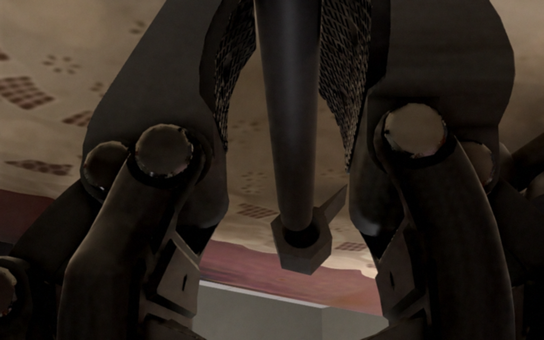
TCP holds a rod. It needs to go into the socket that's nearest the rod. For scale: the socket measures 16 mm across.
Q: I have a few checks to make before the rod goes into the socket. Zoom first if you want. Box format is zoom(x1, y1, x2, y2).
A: zoom(230, 160, 360, 290)
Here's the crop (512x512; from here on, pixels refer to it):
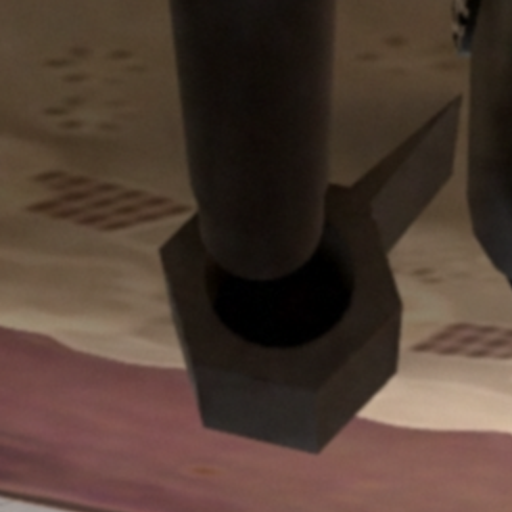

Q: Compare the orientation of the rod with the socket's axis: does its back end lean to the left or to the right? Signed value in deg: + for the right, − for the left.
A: 1

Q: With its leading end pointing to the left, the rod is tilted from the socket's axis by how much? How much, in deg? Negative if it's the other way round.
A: 1

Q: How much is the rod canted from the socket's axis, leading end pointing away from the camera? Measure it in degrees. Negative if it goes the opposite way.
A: 1

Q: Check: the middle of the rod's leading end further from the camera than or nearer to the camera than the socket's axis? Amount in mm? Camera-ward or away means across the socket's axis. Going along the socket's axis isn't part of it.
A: 2.6 mm further

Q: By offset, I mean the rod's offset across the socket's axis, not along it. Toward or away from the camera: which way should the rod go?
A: Toward the camera

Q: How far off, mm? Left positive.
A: 1.6 mm

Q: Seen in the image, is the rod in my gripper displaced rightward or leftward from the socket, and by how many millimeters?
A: Leftward, 1.6 mm
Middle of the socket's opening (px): (279, 274)
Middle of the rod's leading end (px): (261, 222)
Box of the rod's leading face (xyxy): [199, 164, 323, 282]
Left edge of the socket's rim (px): (204, 279)
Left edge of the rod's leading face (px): (199, 226)
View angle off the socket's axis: 18°
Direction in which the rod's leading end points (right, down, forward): [0.05, 0.38, 0.92]
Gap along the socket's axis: 9.7 mm
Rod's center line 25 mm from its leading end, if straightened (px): (254, 136)
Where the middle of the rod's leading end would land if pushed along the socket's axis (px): (263, 252)
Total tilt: 1°
